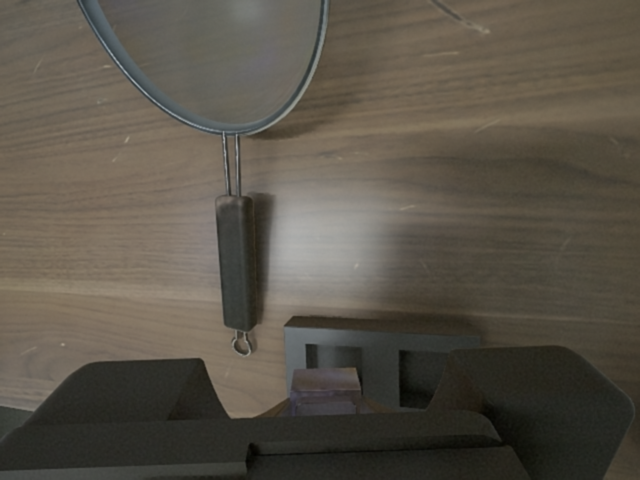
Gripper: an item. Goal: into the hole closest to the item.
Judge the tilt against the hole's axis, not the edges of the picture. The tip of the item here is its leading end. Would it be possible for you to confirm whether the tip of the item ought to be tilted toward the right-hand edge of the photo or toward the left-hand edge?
It ought to be tilted toward the right-hand edge.

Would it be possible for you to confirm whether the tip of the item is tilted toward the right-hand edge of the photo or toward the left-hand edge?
It is tilted toward the left-hand edge.
